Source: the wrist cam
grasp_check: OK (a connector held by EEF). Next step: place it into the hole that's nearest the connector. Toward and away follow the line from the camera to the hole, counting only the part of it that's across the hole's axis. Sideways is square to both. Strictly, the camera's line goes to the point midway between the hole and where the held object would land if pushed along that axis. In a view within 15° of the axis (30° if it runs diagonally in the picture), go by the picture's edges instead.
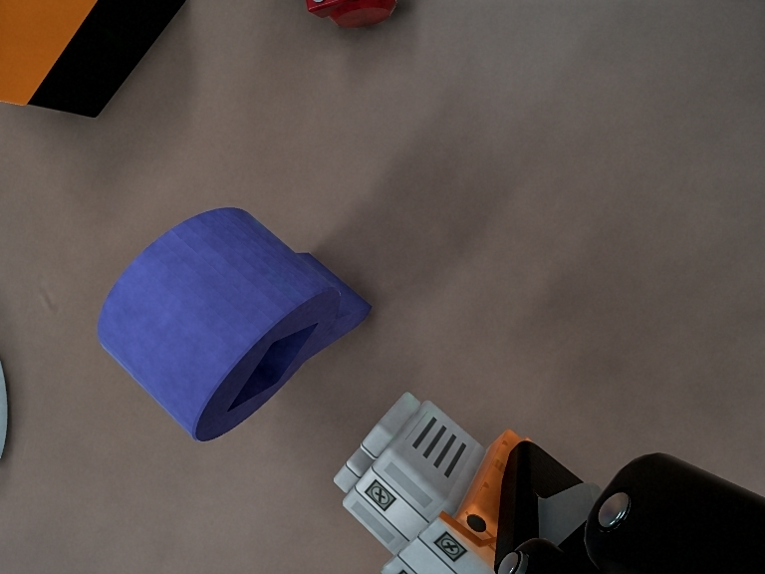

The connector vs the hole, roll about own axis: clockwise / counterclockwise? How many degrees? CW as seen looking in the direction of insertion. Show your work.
Across its leading end, its midline runs from (348, 461) to (393, 405)
Matched to the hole, that would run from (344, 466) to (397, 401)
So it's rolled about 12° counterclockwise
Answer: 12 degrees counterclockwise

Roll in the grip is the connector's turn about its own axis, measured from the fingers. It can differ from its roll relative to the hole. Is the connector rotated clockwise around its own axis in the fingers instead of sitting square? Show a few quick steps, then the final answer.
Across its leading end, its midline runs from (348, 461) to (393, 405)
Square in the fingers, that would run from (344, 466) to (397, 400)
So it's rolled about 12° counterclockwise
Answer: No

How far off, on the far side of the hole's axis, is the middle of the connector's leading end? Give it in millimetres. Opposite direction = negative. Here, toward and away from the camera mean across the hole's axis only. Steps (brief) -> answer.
Leading end at (369, 434), hole at (275, 365)
Gap along the axis ≈ 29.5 mm
Pushed straight in, it lands at (278, 351)
Its miss has a component of 7.0 px closer to the camera
Scale that way ≈ 1.01 px/mm
Offset = 7.0 / 1.01 = 6.9 mm
Answer: -6.9

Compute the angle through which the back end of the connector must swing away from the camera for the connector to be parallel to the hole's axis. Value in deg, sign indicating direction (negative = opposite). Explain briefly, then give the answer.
Leading end at (369, 434)
30 mm back along its center line: (472, 529)
If it were straight, that would be at (472, 528)
The difference has a component of 0.5 px closer to the camera
At about 1.16 px/mm, that's 0.5 / 1.16 = 0.4 mm
Its back end leans asin(0.4 / 30) = 1° that way, so its leading end points farther from the camera
Answer: +1
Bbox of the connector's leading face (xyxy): [330, 389, 408, 481]
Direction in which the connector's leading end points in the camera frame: [-0.75, -0.63, 0.20]
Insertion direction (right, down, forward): [-0.75, -0.63, 0.19]
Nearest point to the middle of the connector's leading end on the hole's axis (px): (361, 445)
